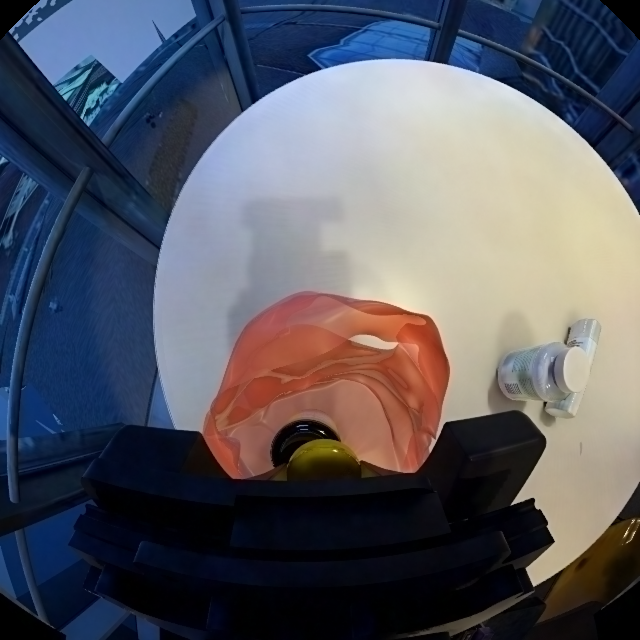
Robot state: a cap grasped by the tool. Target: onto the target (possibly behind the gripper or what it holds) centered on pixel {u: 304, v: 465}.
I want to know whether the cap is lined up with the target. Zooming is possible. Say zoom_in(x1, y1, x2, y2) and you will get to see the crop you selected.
zoom_in(230, 420, 400, 590)
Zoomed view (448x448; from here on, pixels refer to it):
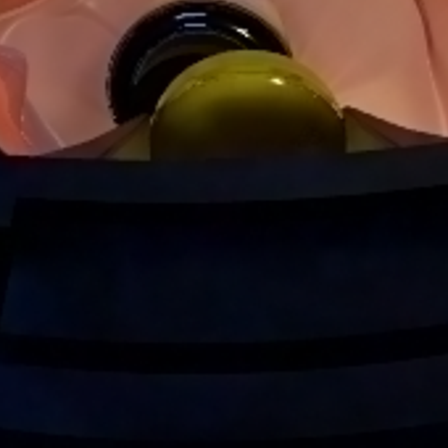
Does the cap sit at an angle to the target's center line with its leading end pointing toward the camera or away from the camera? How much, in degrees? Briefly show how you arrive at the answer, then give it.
Leading end at (247, 136)
10 mm back along its center line: (248, 158)
If it were straight, that would be at (247, 152)
The difference has a component of 6.1 px away from the camera
At about 4.63 px/mm, that's 6.1 / 4.63 = 1.3 mm
Its tail end leans asin(1.3 / 10) = 7° that way, so its leading end points toward the camera
So: Toward, 7°
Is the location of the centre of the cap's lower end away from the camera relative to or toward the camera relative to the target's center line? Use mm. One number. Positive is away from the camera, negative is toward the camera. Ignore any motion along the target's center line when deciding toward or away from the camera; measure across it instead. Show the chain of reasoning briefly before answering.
Leading end at (247, 136), target at (196, 119)
Gap along the axis ≈ 13.2 mm
Pushed straight on, it lands at (247, 119)
Its miss has a component of 5.4 px toward the camera
Scale that way ≈ 4.12 px/mm
Offset = 5.4 / 4.12 = 1.3 mm
So: -1.3
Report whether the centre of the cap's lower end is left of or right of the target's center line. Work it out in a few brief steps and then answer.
Leading end at (247, 136), target at (196, 119)
Gap along the axis ≈ 13.2 mm
Pushed straight on, it lands at (247, 119)
Its miss has a component of 51.0 px right
Scale that way ≈ 4.48 px/mm
Offset = 51.0 / 4.48 = 11.4 mm
So: Right
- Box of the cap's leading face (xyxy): [151, 50, 342, 215]
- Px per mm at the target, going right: 4.5
